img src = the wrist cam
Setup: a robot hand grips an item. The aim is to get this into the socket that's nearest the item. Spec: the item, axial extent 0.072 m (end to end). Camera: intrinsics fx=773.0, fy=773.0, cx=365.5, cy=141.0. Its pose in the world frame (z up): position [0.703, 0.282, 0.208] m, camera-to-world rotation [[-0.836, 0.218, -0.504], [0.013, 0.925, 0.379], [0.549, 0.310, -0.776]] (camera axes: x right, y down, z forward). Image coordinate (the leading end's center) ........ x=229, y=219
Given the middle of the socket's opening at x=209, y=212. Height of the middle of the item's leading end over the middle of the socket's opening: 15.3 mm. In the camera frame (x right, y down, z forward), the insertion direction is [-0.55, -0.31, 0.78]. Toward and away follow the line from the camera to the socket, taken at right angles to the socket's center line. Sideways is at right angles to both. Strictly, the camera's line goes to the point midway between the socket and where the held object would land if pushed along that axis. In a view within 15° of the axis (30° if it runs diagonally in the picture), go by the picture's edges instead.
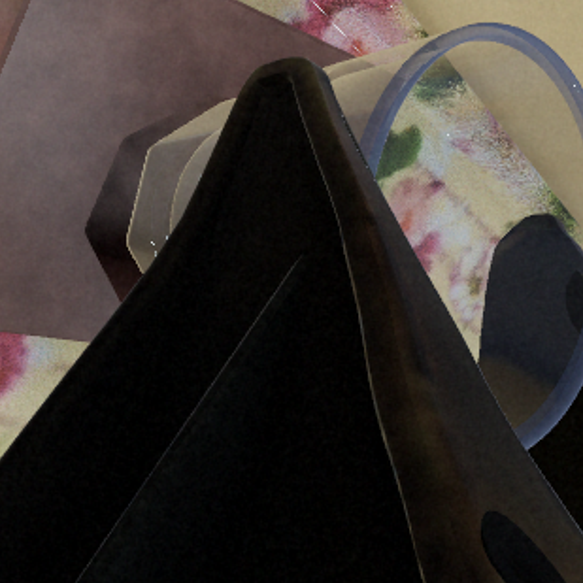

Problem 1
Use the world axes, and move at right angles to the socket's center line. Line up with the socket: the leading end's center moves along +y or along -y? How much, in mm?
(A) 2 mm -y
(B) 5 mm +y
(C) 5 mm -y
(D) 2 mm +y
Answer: B
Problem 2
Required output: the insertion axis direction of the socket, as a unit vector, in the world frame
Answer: [0.00, 0.00, -1.00]
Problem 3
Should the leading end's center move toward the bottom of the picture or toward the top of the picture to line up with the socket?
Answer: down
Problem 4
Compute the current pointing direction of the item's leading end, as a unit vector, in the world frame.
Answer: [0.23, 0.29, -0.93]
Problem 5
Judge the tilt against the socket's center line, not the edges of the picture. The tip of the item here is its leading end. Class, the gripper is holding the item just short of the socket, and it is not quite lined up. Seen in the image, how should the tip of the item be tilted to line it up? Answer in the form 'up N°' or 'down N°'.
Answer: up 21°
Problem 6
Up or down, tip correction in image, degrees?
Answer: Up 21°
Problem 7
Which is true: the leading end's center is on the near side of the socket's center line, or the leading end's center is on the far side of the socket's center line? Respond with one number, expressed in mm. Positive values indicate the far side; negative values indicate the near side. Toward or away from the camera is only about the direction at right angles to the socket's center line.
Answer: -5
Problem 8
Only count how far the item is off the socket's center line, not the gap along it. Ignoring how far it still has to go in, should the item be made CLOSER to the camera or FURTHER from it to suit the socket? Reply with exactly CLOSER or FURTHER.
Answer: FURTHER
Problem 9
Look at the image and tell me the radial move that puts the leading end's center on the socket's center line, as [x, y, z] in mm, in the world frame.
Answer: [-1.4, 5.3, 0.0]
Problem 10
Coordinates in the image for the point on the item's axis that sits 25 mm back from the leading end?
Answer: x=304, y=224
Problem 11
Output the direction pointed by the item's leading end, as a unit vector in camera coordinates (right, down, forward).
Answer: [-0.70, 0.03, 0.71]
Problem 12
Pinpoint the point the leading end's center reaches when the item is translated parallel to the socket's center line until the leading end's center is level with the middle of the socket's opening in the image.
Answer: x=201, y=193
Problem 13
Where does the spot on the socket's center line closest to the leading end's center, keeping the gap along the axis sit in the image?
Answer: x=237, y=238
